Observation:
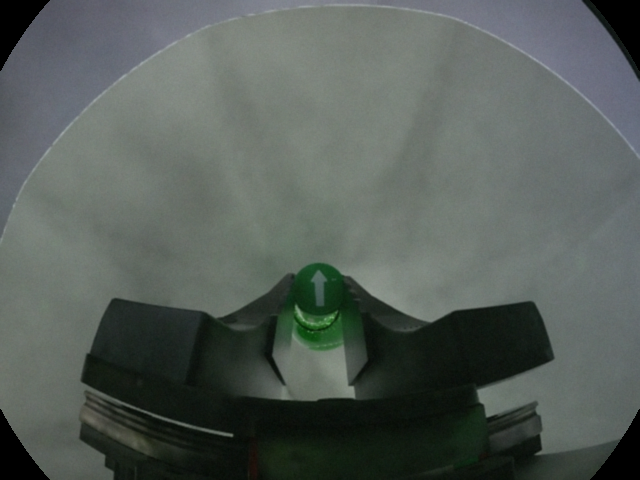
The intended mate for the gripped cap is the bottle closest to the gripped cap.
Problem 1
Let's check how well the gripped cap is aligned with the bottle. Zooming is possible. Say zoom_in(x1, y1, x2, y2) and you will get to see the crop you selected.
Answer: zoom_in(270, 230, 380, 340)
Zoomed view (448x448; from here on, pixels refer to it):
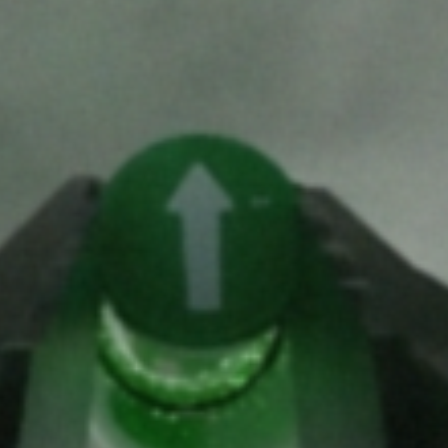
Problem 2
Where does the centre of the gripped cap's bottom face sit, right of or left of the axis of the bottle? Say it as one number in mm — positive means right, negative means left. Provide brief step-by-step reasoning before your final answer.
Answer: Leading end at (198, 254), bottle at (179, 304)
Gap along the axis ≈ 2.6 mm
Pushed straight on, it lands at (200, 258)
Its miss has a component of 20.4 px right
Scale that way ≈ 6.9 px/mm
Offset = 20.4 / 6.9 = 3.0 mm
=> 3.0
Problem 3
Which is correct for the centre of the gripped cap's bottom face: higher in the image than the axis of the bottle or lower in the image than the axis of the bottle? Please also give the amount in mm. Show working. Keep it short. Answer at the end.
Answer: Leading end at (198, 254), bottle at (179, 304)
Gap along the axis ≈ 2.6 mm
Pushed straight on, it lands at (200, 258)
Its miss has a component of 45.9 px up in the image
Scale that way ≈ 6.76 px/mm
Offset = 45.9 / 6.76 = 6.8 mm
=> 6.8 mm higher
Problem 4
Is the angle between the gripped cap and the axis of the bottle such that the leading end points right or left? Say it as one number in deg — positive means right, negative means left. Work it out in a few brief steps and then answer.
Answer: Leading end at (198, 254)
10 mm back along its center line: (200, 241)
If it were straight, that would be at (193, 240)
The difference has a component of 7.6 px right
At about 7.49 px/mm, that's 7.6 / 7.49 = 1.0 mm
Its tail end leans asin(1.0 / 10) = 6° that way, so its leading end points left
=> -6
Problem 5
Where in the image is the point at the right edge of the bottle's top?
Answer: (266, 303)
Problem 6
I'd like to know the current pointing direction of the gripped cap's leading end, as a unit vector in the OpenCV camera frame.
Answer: [-0.03, 0.38, 0.92]
